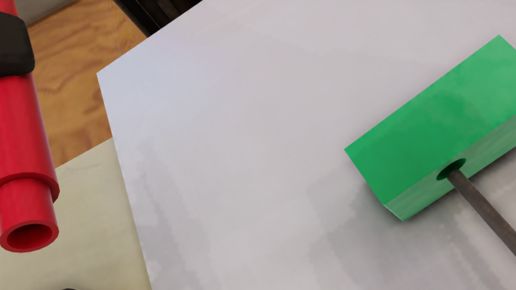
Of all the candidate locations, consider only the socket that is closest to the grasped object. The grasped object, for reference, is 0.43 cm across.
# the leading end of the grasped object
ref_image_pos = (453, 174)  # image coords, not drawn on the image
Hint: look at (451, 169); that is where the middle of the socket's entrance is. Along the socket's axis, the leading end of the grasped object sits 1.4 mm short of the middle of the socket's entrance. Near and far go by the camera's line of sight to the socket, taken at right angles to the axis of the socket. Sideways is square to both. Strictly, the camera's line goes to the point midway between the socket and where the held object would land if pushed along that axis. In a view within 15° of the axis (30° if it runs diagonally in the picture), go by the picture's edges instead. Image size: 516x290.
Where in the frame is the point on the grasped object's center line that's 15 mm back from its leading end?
(488, 213)
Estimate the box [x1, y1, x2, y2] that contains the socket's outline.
[436, 158, 466, 180]
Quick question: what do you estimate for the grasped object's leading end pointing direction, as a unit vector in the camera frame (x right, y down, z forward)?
[-0.42, -0.70, 0.58]
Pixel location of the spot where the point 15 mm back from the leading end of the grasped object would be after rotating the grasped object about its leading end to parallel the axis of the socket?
(487, 215)
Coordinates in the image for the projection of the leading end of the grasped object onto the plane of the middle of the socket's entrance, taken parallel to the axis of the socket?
(450, 170)
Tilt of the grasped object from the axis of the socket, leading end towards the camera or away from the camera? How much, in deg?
7.0° away
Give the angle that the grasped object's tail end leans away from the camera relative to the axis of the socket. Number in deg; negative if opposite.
-7.0
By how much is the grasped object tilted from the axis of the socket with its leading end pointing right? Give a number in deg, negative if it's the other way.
-2.2
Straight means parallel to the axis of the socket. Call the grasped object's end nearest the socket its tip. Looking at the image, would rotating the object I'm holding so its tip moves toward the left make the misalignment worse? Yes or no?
Yes
